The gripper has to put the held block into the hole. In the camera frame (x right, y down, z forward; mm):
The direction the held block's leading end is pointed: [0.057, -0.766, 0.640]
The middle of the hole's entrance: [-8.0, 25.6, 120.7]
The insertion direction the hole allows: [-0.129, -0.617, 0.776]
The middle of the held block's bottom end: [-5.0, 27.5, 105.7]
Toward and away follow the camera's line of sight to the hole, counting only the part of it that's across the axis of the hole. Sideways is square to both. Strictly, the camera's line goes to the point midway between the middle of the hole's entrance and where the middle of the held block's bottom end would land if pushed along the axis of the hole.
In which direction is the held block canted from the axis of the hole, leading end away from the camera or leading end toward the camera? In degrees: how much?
11° toward
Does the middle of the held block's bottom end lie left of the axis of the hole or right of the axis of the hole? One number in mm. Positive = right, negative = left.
1.5
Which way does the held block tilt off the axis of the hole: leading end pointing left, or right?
Right
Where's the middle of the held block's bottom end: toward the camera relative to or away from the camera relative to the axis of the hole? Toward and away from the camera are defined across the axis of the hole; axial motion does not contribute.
Toward
